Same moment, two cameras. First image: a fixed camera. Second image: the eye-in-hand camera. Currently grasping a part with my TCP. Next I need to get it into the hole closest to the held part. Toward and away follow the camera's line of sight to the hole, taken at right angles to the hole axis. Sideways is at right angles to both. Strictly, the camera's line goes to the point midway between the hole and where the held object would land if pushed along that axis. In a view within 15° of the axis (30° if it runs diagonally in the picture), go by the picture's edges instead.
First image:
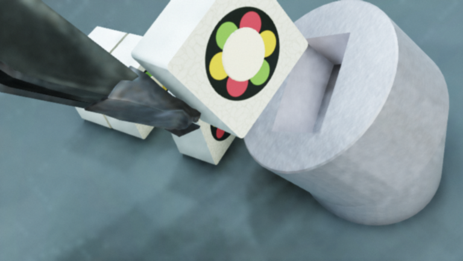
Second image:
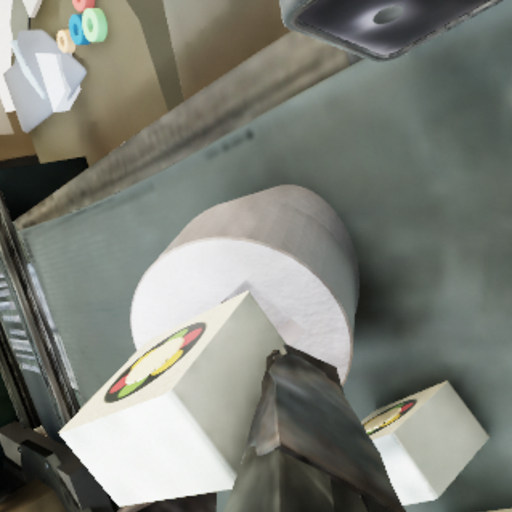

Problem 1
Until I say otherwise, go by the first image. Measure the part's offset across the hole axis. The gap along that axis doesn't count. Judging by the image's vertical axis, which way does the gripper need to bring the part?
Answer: Up
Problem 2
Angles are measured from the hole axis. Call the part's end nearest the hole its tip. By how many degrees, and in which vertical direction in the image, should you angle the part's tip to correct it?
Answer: 11° up
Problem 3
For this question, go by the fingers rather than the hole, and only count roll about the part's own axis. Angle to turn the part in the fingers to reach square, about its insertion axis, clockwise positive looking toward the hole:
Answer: -11°
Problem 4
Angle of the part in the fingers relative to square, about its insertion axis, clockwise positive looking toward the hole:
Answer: +11°
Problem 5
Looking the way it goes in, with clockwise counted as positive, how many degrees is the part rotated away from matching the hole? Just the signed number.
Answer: +13
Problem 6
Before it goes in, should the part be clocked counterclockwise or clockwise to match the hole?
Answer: counterclockwise
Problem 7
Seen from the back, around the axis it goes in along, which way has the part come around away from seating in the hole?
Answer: Clockwise
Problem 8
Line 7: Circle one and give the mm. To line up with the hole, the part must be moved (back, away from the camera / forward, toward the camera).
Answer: Back, away from the camera, 17.0 mm
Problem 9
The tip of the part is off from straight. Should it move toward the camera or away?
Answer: toward
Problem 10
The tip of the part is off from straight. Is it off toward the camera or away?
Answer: away
